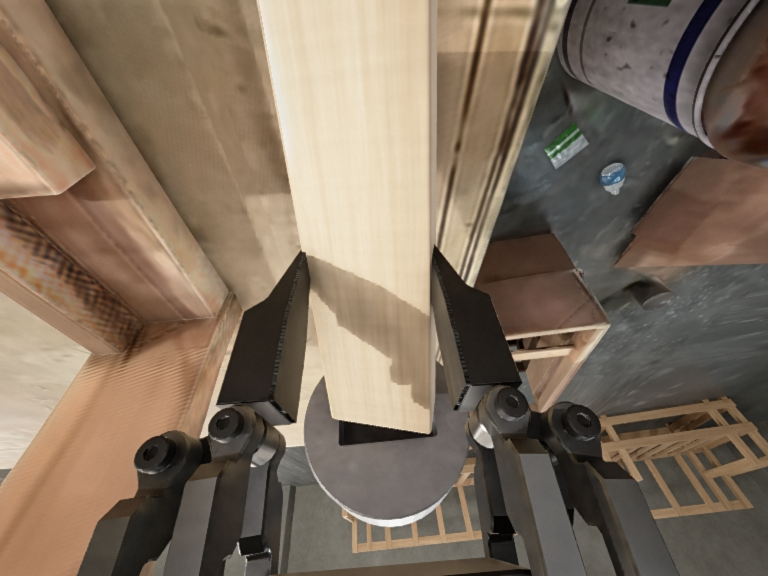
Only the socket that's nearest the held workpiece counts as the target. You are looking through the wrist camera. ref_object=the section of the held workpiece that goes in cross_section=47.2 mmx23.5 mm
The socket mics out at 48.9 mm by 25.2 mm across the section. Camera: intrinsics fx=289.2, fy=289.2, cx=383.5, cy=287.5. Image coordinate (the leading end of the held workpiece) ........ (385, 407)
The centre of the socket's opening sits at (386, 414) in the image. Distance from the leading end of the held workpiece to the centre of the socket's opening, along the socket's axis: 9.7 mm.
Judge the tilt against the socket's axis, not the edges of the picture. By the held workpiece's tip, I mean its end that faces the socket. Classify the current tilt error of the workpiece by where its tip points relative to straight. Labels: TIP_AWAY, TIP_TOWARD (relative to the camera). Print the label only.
TIP_TOWARD
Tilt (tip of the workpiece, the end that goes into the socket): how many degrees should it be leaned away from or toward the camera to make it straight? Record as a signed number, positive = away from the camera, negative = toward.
24°
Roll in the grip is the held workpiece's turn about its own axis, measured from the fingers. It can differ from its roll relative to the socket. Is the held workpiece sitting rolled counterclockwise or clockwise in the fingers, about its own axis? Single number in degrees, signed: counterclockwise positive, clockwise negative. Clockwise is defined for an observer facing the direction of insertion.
-16
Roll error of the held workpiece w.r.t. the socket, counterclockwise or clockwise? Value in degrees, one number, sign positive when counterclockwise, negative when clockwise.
-17
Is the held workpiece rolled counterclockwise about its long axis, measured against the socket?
no
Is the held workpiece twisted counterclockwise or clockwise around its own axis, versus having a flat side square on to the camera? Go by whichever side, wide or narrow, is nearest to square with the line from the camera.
clockwise
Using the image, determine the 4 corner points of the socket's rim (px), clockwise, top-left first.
(339, 395), (428, 386), (438, 436), (338, 446)
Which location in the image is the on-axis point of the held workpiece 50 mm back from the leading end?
(377, 318)
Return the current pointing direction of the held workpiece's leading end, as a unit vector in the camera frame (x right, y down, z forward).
[0.06, 0.92, 0.39]
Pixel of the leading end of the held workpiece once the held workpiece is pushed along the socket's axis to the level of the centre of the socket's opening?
(385, 414)
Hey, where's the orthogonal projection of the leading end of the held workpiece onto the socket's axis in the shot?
(385, 407)
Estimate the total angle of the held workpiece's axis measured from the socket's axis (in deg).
24°
